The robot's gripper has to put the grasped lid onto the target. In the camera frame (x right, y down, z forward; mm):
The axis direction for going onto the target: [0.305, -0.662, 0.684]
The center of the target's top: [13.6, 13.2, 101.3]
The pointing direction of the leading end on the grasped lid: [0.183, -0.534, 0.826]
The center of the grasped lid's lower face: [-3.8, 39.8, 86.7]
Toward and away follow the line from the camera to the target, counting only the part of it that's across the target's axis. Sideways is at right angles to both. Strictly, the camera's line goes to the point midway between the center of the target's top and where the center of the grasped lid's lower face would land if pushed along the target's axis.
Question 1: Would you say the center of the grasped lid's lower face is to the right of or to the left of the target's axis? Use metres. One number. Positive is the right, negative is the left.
-0.007
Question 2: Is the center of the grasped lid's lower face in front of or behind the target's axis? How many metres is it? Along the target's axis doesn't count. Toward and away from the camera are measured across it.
0.010 m behind
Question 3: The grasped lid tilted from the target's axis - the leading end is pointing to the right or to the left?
Left
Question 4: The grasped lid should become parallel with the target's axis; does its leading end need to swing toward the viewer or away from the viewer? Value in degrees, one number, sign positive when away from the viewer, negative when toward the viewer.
-12
